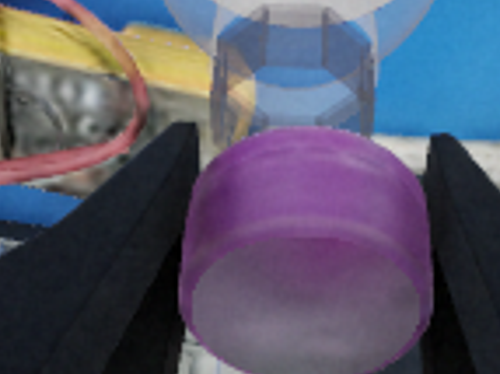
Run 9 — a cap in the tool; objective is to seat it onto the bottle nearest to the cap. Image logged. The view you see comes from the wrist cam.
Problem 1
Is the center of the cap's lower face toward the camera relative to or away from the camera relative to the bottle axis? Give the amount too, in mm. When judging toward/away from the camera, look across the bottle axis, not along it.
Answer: Away, 0.3 mm
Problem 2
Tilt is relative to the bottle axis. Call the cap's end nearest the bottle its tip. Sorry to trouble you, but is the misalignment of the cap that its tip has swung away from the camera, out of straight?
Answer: Yes
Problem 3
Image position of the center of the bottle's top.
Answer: [291, 123]
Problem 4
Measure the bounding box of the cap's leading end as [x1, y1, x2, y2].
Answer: [190, 123, 426, 294]
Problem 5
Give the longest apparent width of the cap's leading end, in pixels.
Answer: 236 px
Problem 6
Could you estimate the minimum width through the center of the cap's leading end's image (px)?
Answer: 170 px
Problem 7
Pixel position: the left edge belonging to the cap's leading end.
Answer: [189, 211]
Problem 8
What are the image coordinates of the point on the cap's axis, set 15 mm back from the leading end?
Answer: [305, 302]
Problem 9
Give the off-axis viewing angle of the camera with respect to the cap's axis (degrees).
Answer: 43°
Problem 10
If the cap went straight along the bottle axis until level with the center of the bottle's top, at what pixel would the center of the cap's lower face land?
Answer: [308, 125]
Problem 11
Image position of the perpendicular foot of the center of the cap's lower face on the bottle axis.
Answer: [289, 214]
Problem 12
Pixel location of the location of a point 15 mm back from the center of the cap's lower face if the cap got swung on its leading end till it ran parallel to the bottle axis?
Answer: [307, 310]
